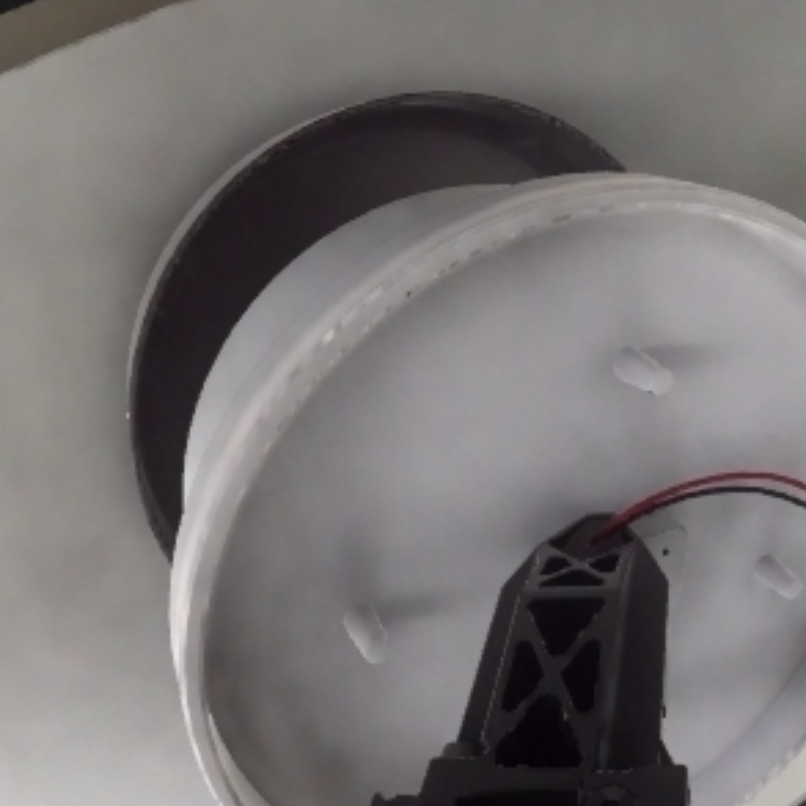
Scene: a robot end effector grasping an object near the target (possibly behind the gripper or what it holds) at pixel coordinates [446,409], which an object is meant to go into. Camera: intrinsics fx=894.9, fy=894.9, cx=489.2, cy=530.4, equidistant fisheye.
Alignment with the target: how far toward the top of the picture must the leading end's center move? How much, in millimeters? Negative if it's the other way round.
12
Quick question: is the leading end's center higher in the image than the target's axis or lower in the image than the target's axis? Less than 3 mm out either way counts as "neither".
Lower
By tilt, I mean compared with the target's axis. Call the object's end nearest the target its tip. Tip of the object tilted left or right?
Right
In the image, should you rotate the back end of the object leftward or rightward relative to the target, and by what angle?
Rightward, 2.2°
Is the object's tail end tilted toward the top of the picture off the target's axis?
No
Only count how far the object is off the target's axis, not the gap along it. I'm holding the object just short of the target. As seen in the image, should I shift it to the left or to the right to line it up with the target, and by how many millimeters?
To the right, 1 mm
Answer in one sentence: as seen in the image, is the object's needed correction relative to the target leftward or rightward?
Its needed correction is rightward.
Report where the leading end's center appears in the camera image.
(476, 477)
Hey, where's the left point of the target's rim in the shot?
(139, 461)
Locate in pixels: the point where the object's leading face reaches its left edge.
(185, 527)
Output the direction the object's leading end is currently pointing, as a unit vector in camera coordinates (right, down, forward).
[-0.40, -0.44, 0.81]
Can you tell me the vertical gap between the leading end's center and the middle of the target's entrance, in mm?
23 mm
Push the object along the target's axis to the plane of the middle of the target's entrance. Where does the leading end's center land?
(442, 449)
